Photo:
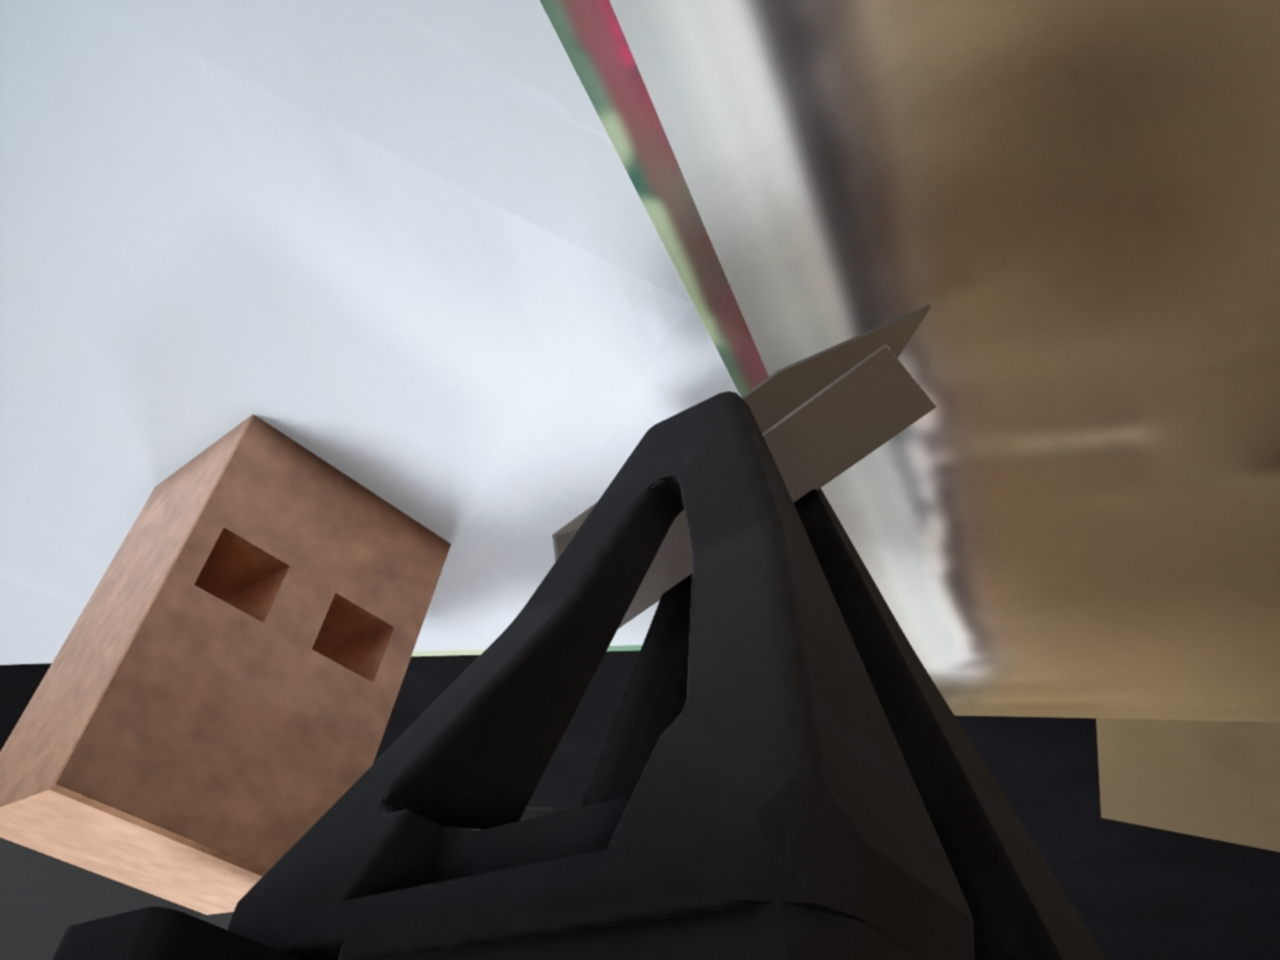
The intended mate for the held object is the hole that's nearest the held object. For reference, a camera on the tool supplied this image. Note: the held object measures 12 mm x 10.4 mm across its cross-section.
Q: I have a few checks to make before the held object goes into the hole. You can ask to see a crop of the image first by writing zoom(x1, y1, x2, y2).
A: zoom(200, 160, 890, 850)
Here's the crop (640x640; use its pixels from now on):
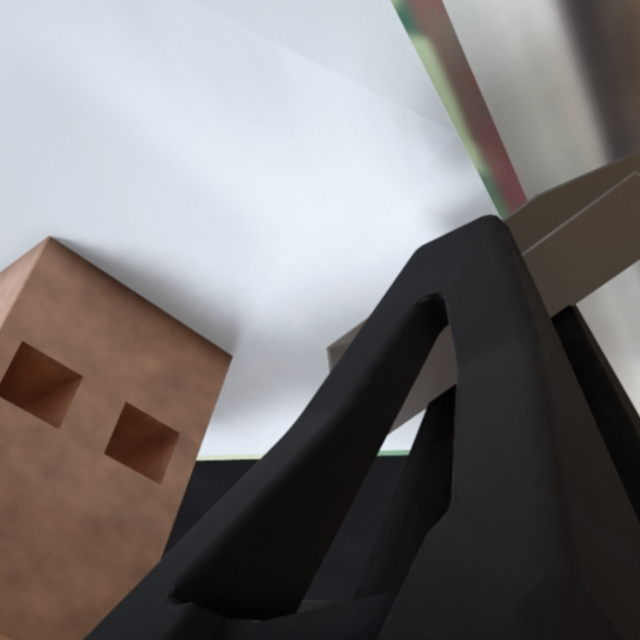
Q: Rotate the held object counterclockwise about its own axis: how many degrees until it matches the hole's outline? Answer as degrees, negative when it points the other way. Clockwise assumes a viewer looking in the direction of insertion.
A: -0.9
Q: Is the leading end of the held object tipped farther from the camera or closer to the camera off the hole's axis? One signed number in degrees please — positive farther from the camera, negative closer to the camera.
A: -19.4
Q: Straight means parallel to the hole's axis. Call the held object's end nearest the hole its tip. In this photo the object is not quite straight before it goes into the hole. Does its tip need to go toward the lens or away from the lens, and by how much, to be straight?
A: Away from the lens, 19.4°
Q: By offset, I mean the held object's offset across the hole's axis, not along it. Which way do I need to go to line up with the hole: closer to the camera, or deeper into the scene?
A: Deeper into the scene.
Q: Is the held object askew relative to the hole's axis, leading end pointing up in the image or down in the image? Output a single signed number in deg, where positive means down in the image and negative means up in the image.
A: 13.2
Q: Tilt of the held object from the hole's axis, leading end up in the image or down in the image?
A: down
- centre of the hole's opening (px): (143, 443)
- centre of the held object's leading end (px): (355, 392)
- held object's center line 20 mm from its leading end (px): (461, 317)
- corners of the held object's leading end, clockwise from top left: (326, 347), (378, 388), (385, 437), (330, 396)
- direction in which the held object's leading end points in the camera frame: [-0.76, 0.56, 0.32]
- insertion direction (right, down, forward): [-0.71, 0.31, 0.64]
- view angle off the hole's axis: 33.5°
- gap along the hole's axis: 61.7 mm
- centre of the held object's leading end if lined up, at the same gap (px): (361, 354)
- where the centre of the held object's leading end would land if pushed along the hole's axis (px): (135, 474)
